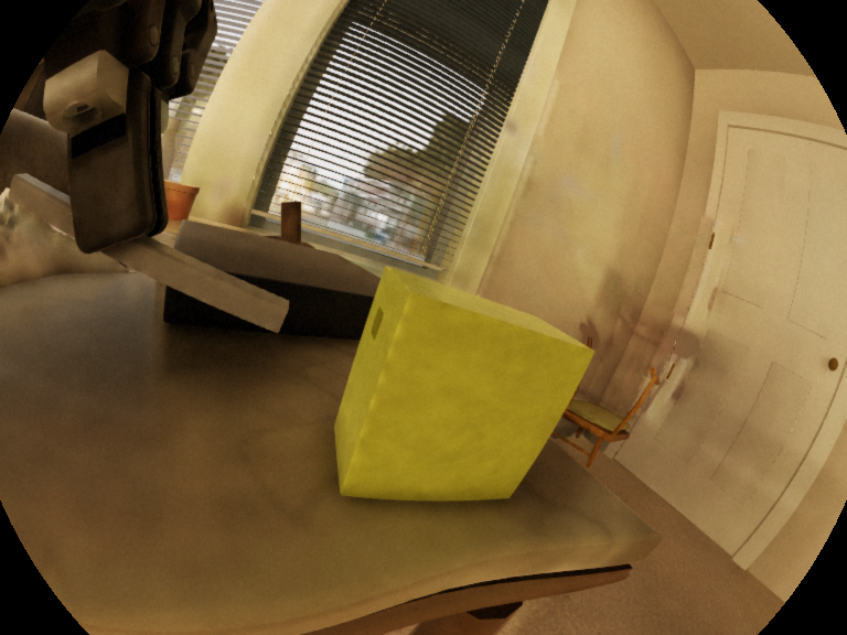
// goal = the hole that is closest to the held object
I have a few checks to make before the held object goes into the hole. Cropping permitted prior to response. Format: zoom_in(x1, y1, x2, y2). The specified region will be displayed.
zoom_in(120, 170, 420, 470)
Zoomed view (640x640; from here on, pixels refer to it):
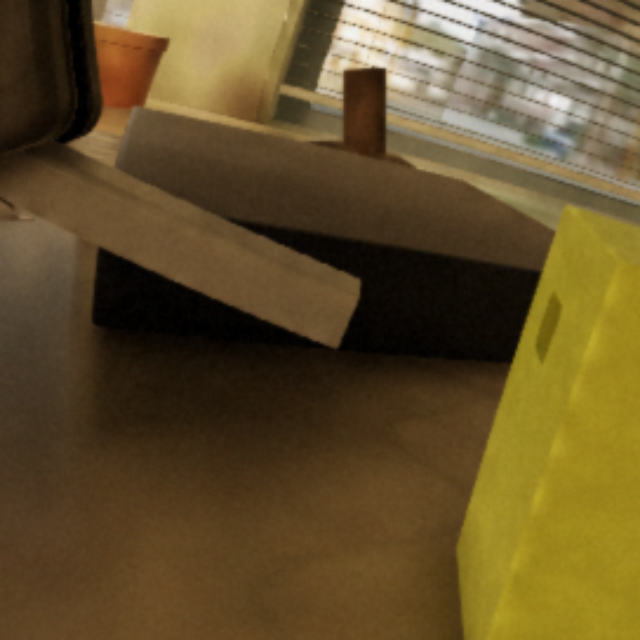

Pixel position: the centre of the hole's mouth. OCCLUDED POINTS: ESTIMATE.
[547, 327]

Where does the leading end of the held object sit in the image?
[348, 313]

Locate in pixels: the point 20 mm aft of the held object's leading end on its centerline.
[190, 245]

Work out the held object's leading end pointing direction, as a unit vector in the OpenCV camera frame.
[0.79, 0.37, 0.49]

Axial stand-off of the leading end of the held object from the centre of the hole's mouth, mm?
23.1 mm

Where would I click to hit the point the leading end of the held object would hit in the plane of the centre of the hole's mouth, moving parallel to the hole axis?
[537, 363]

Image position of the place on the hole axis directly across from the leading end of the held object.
[358, 275]

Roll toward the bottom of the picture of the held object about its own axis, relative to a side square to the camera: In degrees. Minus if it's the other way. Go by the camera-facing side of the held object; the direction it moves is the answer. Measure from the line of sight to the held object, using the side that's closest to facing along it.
22

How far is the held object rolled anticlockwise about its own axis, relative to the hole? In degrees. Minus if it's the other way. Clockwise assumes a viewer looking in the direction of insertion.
-2

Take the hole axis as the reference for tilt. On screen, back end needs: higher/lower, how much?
Lower, 7°

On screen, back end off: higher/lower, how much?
Higher, 7°

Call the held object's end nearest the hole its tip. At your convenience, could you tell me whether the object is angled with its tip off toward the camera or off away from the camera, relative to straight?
Away

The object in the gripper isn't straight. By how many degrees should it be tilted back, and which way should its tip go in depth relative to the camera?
10°, tip toward the camera

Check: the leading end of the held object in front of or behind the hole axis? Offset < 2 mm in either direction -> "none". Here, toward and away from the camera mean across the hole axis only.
none
